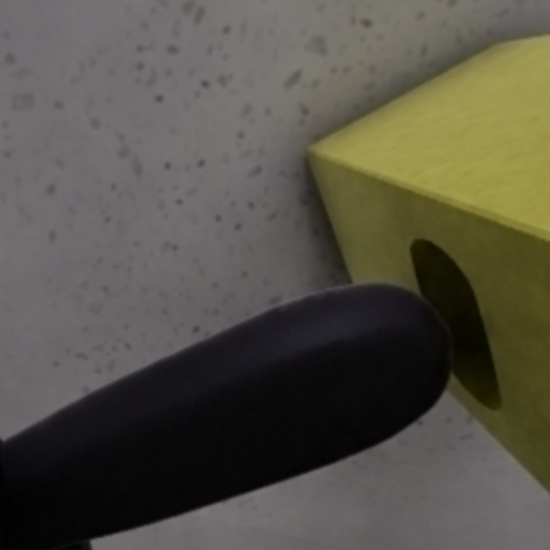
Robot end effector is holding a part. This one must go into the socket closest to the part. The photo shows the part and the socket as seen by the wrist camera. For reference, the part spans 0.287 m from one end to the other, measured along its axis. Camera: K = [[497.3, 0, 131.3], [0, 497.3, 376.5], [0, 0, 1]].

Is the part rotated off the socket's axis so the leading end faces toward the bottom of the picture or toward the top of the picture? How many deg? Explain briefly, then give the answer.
Leading end at [445, 327]
50 mm back along its center line: [171, 436]
If it were straight, that would be at [172, 441]
The difference has a component of 5.0 px toward the top of the picture
At about 5.28 px/mm, that's 5.0 / 5.28 = 0.9 mm
Its back end leans asin(0.9 / 50) = 1° that way, so its leading end points toward the bottom of the picture
So: Down, 1°

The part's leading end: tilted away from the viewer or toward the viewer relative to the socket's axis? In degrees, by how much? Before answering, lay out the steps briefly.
Leading end at [445, 327]
50 mm back along its center line: [171, 436]
If it were straight, that would be at [172, 441]
The difference has a component of 0.7 px away from the viewer
At about 1.31 px/mm, that's 0.7 / 1.31 = 0.5 mm
Its back end leans asin(0.5 / 50) = 1° that way, so its leading end points toward the viewer
So: Toward, 1°

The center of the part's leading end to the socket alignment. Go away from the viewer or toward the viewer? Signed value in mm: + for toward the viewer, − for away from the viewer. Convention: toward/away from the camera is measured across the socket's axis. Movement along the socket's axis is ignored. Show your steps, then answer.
Leading end at [445, 327], socket at [453, 325]
Gap along the axis ≈ 1.9 mm
Pushed straight in, it lands at [457, 322]
Its miss has a component of 5.2 px toward the viewer
Scale that way ≈ 2.03 px/mm
Offset = 5.2 / 2.03 = 2.6 mm
So: -2.6

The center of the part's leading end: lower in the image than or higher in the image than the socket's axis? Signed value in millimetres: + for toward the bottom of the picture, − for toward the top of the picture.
-0.1

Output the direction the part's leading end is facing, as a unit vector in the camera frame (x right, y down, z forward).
[0.88, -0.39, -0.29]

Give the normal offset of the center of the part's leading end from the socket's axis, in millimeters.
2.6 mm
